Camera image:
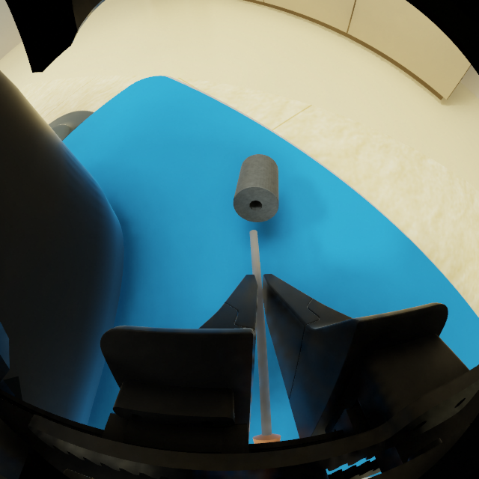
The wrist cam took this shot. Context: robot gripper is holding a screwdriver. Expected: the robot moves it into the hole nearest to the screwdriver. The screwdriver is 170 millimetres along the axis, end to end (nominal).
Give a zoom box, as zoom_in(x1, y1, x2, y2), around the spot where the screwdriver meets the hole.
zoom_in(210, 160, 310, 260)
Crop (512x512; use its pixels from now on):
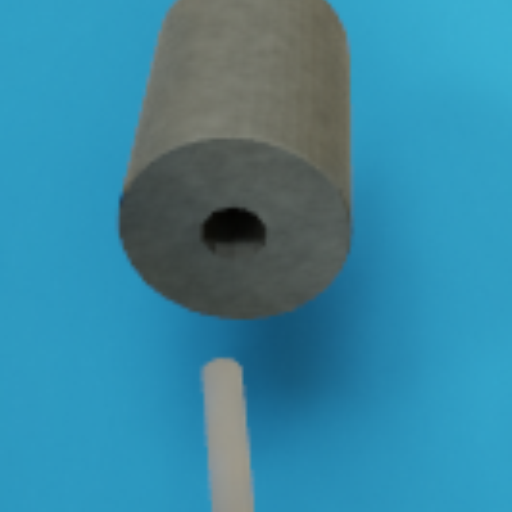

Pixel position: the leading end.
(221, 366)

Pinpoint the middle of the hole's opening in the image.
(234, 233)

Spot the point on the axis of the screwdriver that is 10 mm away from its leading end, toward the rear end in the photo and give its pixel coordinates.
(227, 446)

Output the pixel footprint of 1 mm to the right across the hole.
8.6

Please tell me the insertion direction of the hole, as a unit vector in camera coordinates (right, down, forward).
[0.12, -0.73, 0.68]

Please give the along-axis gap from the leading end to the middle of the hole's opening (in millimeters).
17.6 mm

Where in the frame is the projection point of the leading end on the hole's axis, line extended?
(222, 338)

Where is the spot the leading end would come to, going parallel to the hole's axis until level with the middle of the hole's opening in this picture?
(232, 262)

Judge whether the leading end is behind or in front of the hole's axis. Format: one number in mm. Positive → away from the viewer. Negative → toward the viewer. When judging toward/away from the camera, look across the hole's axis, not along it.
+4.3

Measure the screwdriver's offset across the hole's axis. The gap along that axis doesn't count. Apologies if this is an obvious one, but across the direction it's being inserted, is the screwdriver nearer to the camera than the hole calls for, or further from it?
further

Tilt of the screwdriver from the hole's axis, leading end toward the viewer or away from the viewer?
toward

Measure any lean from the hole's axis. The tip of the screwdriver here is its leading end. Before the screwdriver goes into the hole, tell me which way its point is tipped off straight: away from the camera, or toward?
Toward

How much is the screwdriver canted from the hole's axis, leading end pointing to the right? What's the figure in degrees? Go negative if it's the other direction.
-9

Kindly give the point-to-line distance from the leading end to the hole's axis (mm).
4.3 mm
